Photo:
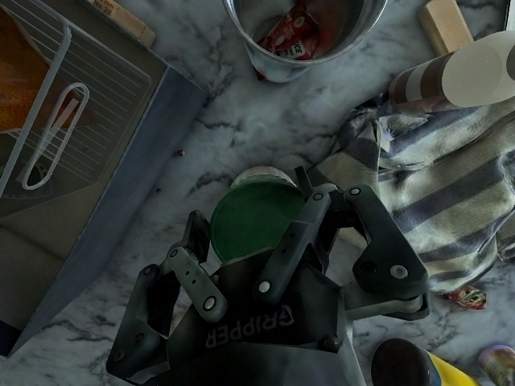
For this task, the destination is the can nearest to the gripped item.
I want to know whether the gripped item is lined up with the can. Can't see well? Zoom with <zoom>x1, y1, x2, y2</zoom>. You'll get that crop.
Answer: <zoom>200, 120, 380, 300</zoom>
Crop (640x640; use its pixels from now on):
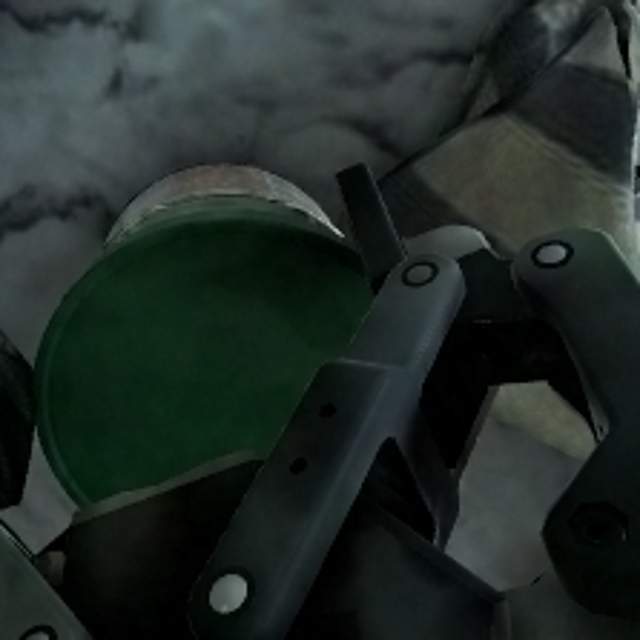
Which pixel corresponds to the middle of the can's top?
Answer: (228, 351)
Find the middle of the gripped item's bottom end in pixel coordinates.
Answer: (235, 397)
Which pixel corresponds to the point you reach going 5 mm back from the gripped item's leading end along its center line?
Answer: (235, 409)
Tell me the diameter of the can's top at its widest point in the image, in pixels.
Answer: 325
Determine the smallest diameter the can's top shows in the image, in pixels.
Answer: 307
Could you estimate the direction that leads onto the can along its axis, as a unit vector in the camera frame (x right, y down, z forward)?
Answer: [0.00, -0.23, 0.97]
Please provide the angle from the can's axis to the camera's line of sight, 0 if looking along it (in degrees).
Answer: 19.8
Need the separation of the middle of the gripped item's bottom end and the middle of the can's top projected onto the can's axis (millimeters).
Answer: 30
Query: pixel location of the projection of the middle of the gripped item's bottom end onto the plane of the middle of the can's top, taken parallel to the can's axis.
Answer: (231, 354)
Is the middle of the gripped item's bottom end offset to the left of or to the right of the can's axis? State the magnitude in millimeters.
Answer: 1 mm right
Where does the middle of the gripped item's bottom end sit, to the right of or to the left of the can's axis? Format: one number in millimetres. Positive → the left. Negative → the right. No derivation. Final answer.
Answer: -1
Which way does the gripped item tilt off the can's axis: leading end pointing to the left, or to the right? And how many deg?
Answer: 4.2° right
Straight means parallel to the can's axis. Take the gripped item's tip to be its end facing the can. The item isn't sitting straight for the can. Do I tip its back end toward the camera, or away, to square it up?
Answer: Toward
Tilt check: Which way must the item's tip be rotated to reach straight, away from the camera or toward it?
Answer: The tip must be rotated 7.0° away from the camera.
